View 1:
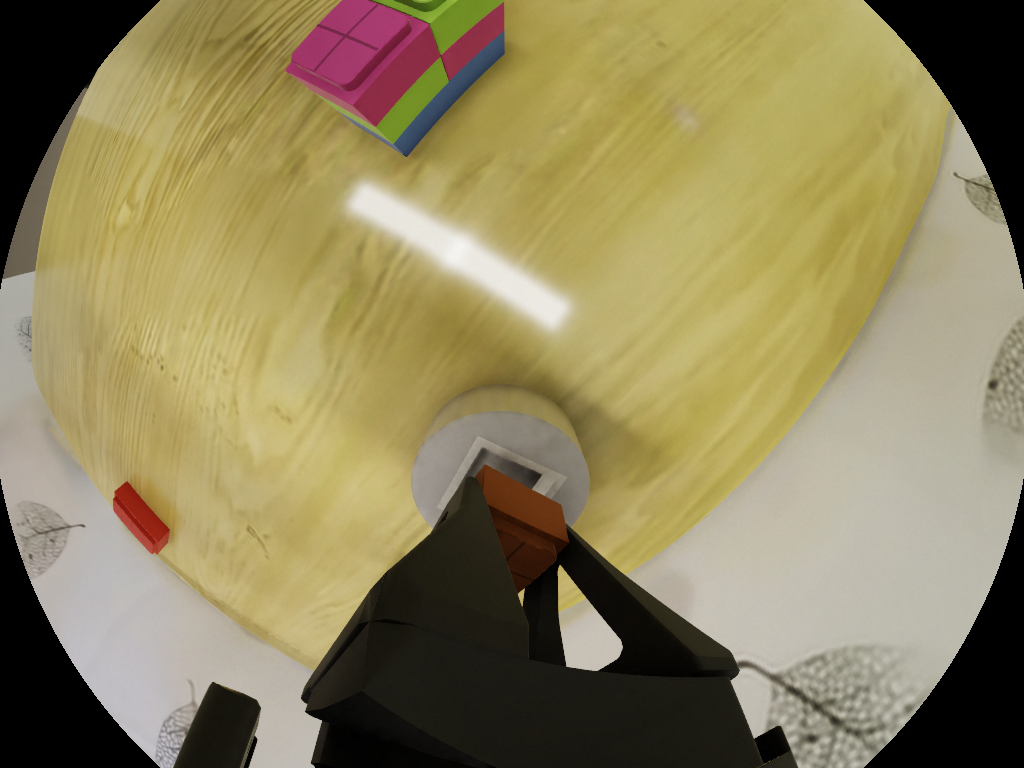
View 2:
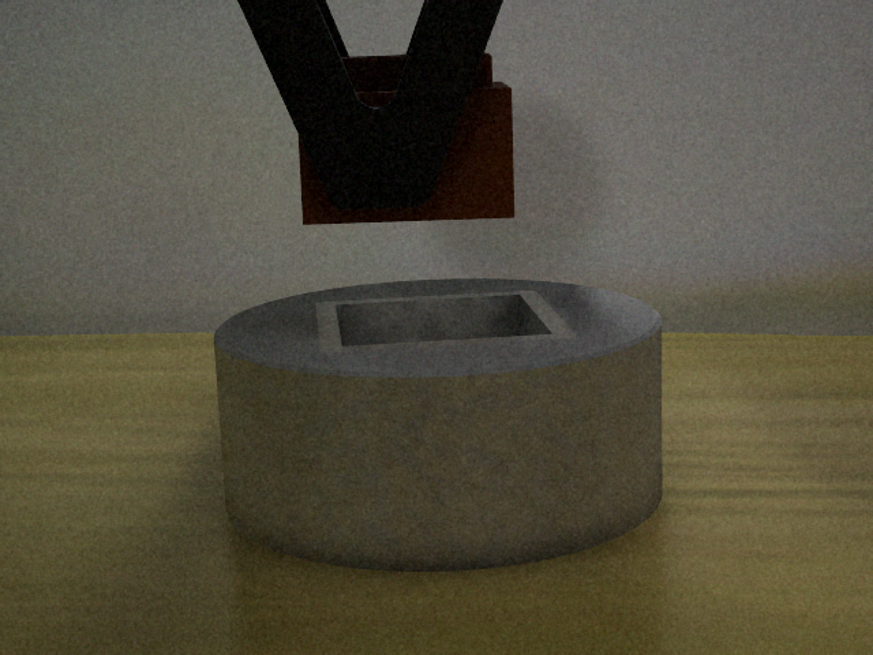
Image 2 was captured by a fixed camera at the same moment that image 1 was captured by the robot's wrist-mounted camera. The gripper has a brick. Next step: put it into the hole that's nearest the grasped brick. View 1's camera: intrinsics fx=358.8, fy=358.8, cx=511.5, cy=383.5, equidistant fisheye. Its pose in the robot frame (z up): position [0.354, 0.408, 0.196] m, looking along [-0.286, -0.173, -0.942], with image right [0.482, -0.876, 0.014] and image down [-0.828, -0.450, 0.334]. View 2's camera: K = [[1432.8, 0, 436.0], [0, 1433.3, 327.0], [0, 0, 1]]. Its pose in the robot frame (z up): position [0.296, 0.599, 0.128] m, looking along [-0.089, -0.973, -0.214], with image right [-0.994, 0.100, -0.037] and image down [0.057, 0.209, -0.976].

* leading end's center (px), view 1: x=499, y=515
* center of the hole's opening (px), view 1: x=500, y=494
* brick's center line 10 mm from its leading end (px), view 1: x=498, y=534
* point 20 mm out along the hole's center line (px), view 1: x=499, y=527
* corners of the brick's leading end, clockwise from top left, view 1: x=484, y=463, x=562, y=505, x=510, y=556, x=438, y=523
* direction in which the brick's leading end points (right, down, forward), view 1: [-0.03, -0.34, 0.94]
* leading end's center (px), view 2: x=410, y=208
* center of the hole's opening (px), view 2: x=437, y=318
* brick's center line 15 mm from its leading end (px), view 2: x=406, y=114
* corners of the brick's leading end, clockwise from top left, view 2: x=319, y=201, x=504, y=194, x=514, y=217, x=302, y=224
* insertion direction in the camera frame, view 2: [0.04, 0.98, 0.21]
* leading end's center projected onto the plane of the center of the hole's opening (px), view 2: x=415, y=322
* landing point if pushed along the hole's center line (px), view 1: x=499, y=485
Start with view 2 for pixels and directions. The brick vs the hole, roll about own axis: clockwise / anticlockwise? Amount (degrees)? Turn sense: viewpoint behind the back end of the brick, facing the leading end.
6° clockwise
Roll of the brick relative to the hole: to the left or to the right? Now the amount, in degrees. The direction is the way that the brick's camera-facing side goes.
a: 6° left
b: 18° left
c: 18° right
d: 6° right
a
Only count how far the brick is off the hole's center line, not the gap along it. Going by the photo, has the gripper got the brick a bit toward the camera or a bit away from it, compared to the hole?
A bit toward the camera, 2.5 mm.
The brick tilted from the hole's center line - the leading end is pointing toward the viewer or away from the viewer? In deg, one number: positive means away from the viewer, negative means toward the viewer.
-1
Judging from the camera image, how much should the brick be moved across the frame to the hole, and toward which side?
3.7 mm toward the right
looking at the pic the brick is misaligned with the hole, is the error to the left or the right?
to the left
